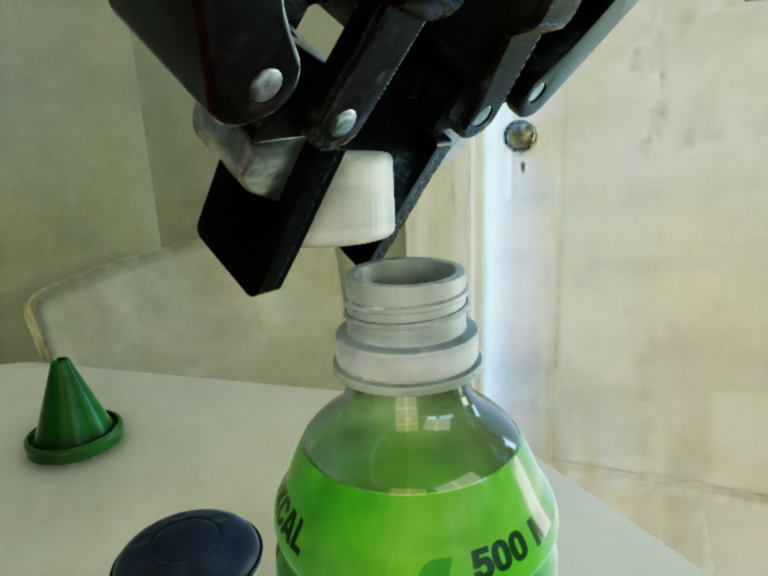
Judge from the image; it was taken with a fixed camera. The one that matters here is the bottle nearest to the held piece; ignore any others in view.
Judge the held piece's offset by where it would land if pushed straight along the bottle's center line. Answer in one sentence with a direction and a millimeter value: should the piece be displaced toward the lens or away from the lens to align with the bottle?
It should be displaced 7.2 mm toward the lens.
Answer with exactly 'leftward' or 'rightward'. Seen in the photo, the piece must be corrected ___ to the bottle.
rightward
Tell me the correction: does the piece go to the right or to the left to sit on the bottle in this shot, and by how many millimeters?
To the right, 16.4 millimeters
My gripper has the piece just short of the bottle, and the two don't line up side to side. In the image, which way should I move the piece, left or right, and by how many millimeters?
Right, 16.4 mm
